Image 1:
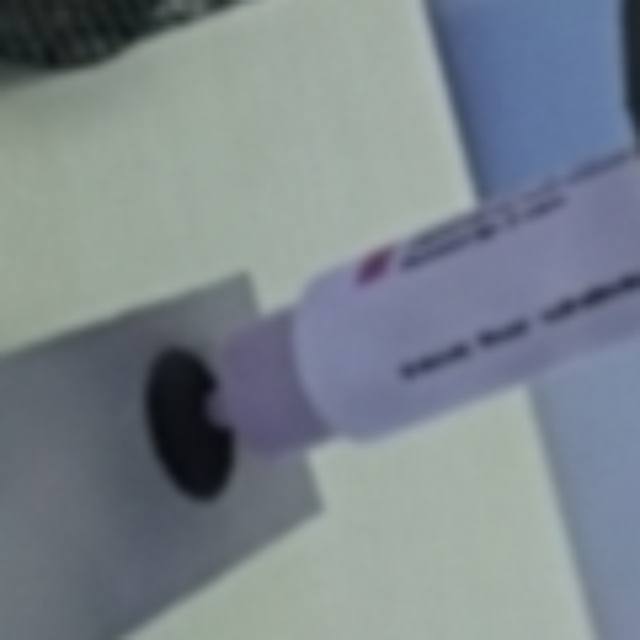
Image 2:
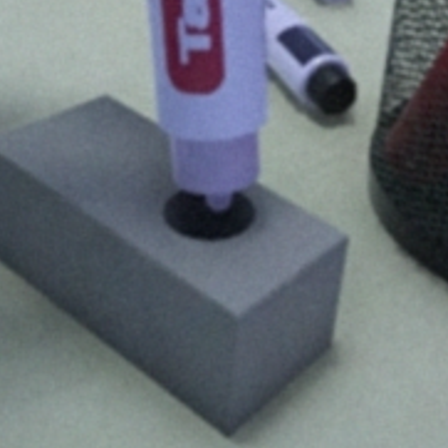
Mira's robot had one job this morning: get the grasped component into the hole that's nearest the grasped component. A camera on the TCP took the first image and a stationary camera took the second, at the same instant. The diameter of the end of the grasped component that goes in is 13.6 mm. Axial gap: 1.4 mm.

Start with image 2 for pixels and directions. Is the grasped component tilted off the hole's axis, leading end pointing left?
no
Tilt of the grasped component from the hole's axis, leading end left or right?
right
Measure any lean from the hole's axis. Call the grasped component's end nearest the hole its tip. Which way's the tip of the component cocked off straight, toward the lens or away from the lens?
Toward
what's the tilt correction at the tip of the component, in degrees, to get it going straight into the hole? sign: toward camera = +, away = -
-7.2°
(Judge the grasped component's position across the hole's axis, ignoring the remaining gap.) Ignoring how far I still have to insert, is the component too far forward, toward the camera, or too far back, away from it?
It's too far forward.
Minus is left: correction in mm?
-1.5 mm
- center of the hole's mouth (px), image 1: (191, 423)
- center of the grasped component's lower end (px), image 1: (213, 411)
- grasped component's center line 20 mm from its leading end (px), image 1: (382, 342)
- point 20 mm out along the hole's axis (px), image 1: (379, 350)
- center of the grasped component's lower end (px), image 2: (219, 209)
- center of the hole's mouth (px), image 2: (210, 211)
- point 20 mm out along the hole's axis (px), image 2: (215, 108)
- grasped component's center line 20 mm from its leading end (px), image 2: (212, 97)
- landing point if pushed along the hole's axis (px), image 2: (219, 216)
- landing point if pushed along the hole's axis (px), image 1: (200, 416)
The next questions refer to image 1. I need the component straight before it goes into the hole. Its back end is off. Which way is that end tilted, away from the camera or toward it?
Toward the camera.
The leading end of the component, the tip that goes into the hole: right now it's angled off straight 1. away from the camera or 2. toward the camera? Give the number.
1
